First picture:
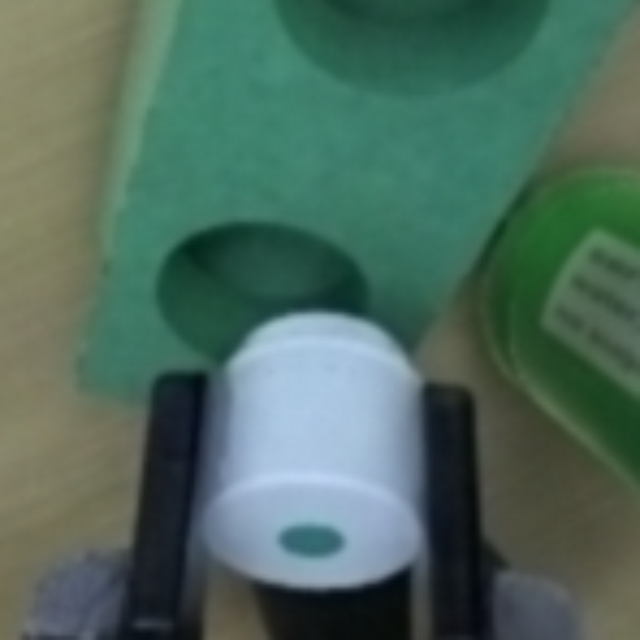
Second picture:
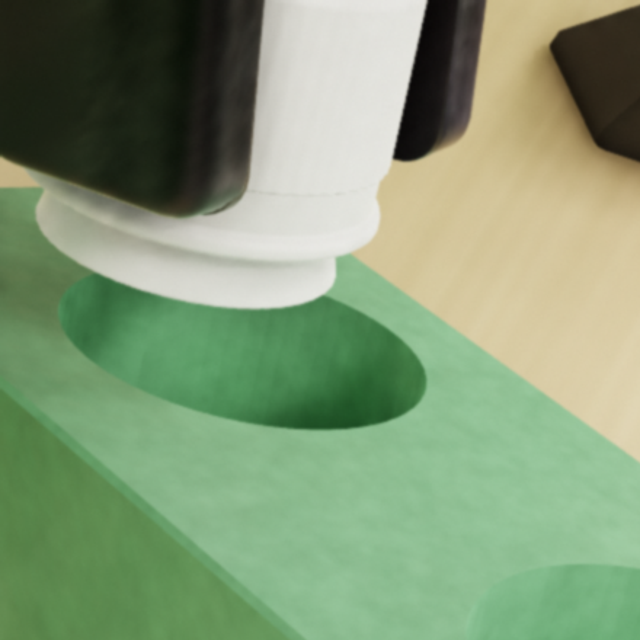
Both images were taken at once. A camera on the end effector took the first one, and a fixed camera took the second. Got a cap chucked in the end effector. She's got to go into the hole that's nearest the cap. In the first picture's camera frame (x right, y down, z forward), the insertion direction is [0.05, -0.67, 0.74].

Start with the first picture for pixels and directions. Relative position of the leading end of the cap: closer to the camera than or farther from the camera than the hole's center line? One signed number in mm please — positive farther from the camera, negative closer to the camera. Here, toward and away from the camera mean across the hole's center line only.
1.2
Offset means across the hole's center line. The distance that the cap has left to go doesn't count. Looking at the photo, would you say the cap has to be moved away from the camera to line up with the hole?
No
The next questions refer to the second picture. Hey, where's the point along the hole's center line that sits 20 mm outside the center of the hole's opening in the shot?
(290, 145)
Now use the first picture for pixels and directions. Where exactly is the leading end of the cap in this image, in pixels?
(321, 370)
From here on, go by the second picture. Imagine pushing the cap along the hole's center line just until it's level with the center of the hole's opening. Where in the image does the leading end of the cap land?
(166, 358)
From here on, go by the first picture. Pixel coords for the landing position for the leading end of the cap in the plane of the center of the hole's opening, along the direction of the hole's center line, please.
(325, 314)
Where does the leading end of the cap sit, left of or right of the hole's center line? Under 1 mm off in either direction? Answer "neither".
right
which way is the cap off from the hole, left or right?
right
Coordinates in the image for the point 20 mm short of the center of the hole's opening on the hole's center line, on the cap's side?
(250, 406)
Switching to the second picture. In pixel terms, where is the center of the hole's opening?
(247, 342)
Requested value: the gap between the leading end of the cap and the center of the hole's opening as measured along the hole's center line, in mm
11.3 mm
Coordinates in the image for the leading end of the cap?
(188, 243)
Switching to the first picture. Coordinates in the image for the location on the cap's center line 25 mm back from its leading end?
(313, 517)
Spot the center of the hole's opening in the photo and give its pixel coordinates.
(262, 303)
